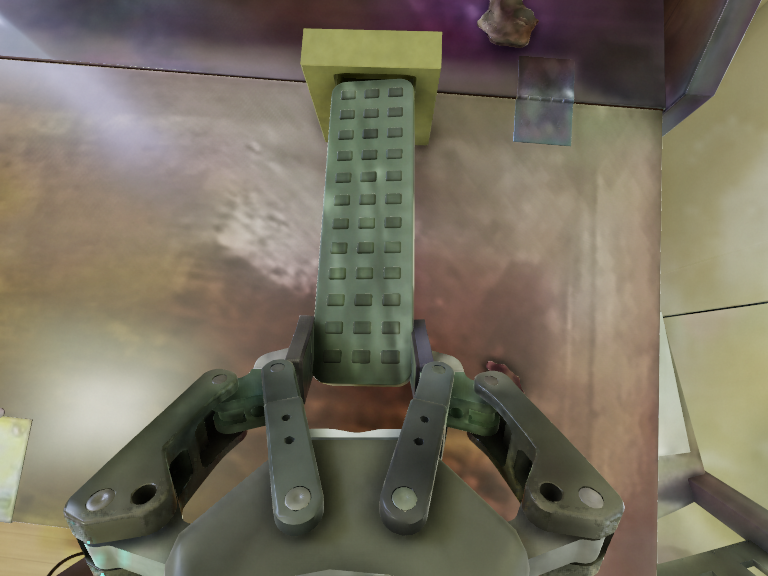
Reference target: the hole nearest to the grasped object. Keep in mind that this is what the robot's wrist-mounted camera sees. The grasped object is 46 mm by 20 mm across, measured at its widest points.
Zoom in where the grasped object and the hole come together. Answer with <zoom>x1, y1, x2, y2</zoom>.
<zoom>180, 0, 530, 350</zoom>
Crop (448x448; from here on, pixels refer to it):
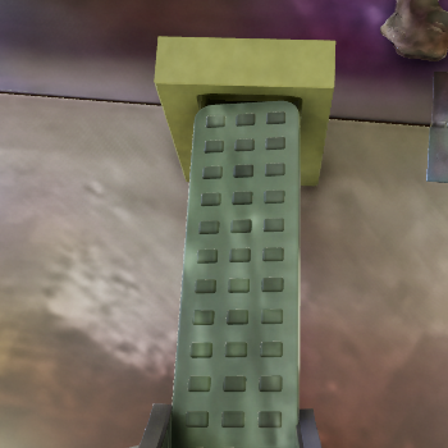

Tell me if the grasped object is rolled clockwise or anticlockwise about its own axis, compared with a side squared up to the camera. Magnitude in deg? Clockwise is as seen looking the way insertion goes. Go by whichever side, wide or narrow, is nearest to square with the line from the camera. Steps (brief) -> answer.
Across its leading end, its midline runs from (206, 119) to (292, 114)
Square to the camera, that would run from (205, 114) to (292, 119)
So it's rolled about 9° anticlockwise
Final answer: Anticlockwise, 9 degrees

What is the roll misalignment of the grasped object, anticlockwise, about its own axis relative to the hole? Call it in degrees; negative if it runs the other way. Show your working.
Across its leading end, its midline runs from (206, 119) to (292, 114)
Matched to the hole, that would run from (205, 116) to (292, 117)
So it's rolled about 5° anticlockwise
Final answer: 5

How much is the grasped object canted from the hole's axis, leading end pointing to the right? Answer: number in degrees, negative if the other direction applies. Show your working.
Leading end at (248, 116)
50 mm back along its center line: (245, 213)
If it were straight, that would be at (243, 221)
The difference has a component of 1.7 px to the right
At about 2.34 px/mm, that's 1.7 / 2.34 = 0.7 mm
Its back end leans asin(0.7 / 50) = 1° that way, so its leading end points to the left
Final answer: -1

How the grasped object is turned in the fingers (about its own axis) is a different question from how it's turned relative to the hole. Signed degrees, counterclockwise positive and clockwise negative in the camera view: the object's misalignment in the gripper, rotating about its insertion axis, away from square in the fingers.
8°

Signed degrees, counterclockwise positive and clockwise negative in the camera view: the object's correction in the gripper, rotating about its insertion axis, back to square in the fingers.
-8°

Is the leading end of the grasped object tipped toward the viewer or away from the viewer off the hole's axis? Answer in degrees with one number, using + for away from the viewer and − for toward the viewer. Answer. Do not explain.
8

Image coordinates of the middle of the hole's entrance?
(250, 110)

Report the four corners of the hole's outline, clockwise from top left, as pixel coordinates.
(195, 92), (303, 95), (300, 126), (202, 123)

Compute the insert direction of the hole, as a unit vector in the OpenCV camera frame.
[0.05, -0.99, 0.17]

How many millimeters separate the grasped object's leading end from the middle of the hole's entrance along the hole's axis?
3.1 mm

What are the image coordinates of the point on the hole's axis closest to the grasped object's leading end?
(249, 116)

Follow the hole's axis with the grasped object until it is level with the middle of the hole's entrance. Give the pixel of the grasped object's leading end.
(249, 110)
